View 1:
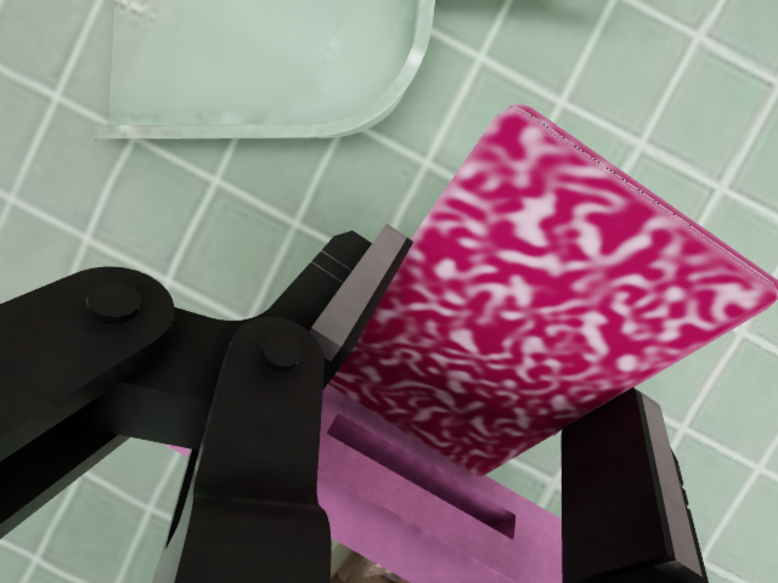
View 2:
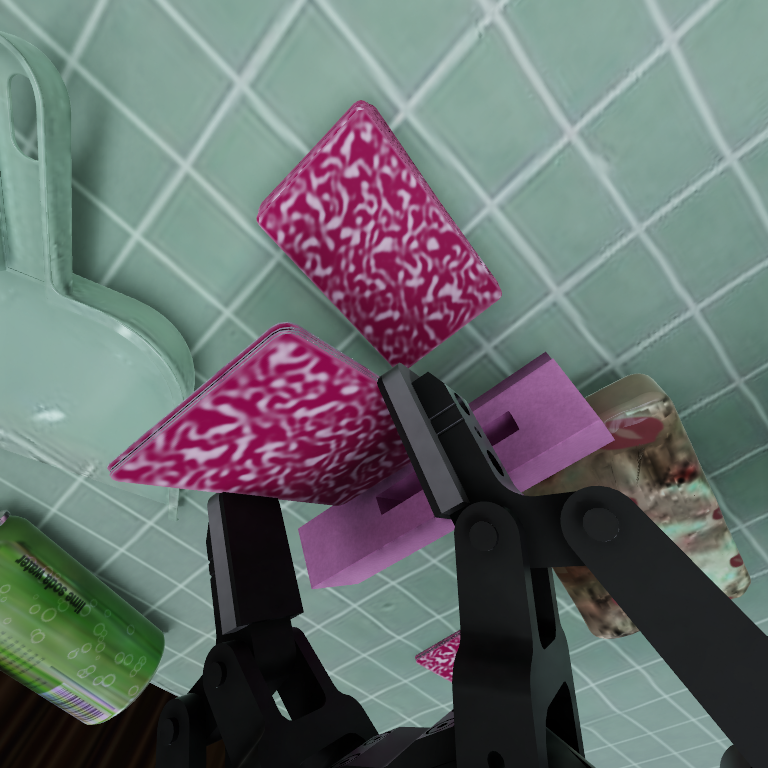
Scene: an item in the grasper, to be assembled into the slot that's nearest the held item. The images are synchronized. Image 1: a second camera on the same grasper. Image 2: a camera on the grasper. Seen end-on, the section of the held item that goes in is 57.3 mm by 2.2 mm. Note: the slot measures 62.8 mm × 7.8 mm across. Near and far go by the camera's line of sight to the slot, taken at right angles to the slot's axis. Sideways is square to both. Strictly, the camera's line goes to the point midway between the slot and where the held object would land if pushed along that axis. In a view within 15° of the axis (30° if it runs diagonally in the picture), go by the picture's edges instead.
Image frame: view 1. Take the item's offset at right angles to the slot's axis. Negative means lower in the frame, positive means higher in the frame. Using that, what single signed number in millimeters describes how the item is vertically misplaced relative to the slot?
+14.8 mm
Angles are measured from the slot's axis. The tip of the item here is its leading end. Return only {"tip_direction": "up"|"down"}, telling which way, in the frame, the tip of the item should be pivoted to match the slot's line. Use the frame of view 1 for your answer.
{"tip_direction": "down"}
